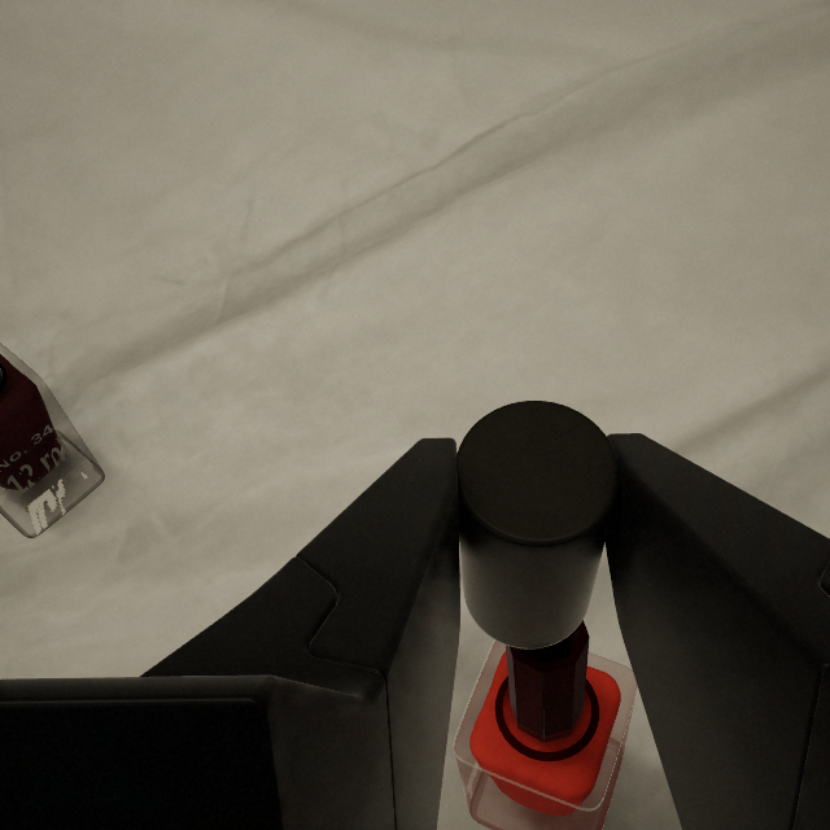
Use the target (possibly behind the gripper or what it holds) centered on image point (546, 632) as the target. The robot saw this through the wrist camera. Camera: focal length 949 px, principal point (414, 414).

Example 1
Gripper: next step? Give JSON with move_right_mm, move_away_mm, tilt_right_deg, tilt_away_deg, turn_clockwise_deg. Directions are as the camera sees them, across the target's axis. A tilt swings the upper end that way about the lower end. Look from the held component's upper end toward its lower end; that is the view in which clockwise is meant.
{"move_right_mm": 2.6, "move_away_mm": 2.5, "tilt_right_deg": -3, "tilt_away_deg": 7, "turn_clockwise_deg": 0}
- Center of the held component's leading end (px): (526, 587)
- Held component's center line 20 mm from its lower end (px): (531, 526)
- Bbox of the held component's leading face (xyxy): [463, 529, 590, 649]
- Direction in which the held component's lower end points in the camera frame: [0.07, 0.51, 0.86]
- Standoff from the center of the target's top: 19.7 mm
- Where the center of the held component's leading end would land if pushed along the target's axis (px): (529, 648)
